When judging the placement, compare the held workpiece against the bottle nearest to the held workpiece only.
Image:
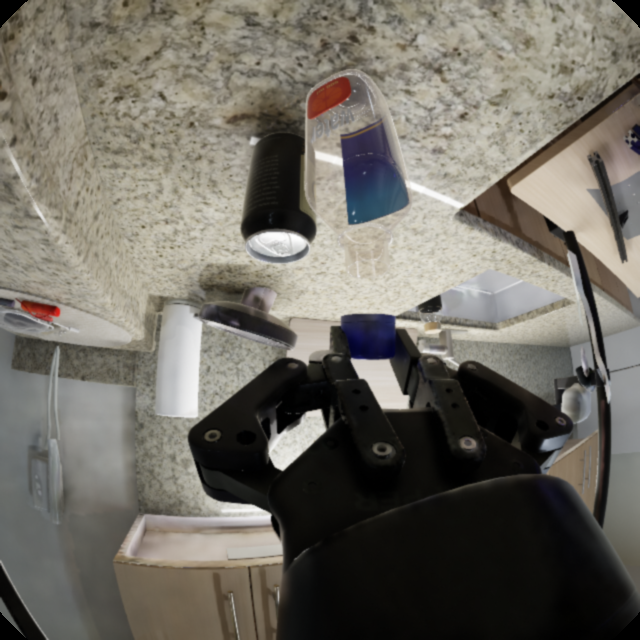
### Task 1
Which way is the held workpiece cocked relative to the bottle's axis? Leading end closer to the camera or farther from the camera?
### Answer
closer
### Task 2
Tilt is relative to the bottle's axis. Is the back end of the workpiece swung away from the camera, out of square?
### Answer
Yes
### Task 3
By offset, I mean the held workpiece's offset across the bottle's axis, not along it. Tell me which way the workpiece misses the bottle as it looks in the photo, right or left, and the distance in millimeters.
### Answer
Left, 2.1 millimeters
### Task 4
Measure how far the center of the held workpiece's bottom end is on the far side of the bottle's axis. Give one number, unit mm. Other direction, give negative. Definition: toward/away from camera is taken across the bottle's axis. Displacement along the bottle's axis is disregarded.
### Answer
8.1
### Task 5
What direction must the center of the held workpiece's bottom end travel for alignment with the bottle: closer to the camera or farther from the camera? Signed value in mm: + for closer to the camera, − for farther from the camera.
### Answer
8.1
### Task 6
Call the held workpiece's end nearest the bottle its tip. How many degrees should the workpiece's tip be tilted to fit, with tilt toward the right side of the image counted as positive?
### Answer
-4°
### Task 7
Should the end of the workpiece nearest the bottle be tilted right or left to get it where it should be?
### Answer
left
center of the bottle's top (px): [368, 269]
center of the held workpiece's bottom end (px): [368, 316]
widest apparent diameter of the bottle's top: 45 px
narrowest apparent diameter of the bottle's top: 20 px
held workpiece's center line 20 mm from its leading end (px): [367, 352]
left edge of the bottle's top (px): [345, 271]
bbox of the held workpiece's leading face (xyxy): [340, 313, 395, 319]
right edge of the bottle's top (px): [390, 267]
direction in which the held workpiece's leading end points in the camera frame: [0.01, -1.00, 0.10]
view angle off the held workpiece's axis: 84°
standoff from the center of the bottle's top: 25.1 mm
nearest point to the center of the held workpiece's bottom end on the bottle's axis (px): [371, 312]
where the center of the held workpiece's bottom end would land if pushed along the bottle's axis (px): [365, 275]
